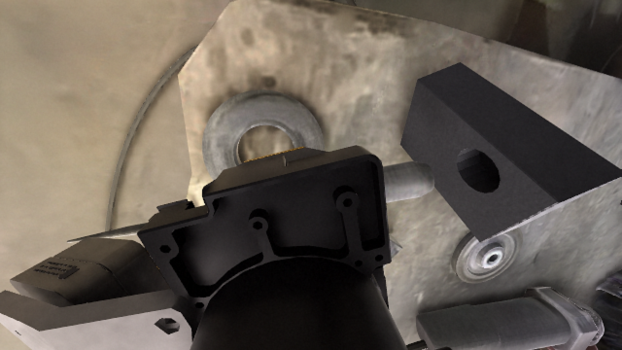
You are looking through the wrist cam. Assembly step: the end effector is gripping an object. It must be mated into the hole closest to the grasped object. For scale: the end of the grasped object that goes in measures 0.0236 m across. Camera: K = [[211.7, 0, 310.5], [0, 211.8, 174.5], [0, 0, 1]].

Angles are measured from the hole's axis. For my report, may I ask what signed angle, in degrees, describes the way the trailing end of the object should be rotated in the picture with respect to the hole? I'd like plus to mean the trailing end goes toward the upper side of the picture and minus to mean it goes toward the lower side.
-13°
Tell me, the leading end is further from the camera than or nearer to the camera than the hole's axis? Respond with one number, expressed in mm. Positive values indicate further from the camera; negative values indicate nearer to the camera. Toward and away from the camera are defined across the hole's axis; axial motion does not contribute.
+7.1
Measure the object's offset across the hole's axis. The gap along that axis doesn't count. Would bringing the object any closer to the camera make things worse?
No
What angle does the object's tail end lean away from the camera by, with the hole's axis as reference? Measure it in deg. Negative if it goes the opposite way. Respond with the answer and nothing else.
+5
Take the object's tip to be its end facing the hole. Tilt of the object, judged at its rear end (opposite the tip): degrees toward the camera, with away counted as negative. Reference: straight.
-5°
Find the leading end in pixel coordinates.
(427, 176)
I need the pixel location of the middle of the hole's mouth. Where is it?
(476, 170)
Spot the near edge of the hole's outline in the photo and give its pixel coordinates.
(495, 163)
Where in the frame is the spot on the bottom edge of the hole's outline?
(490, 193)
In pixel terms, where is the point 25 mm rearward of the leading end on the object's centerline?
(387, 184)
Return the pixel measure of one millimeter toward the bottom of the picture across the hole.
1.7
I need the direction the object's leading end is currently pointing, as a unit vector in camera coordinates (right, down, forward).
[0.98, -0.19, -0.11]
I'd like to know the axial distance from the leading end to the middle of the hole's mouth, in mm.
24.2 mm
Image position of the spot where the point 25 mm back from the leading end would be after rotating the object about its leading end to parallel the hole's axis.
(391, 191)
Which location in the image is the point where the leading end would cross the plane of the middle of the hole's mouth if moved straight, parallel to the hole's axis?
(461, 162)
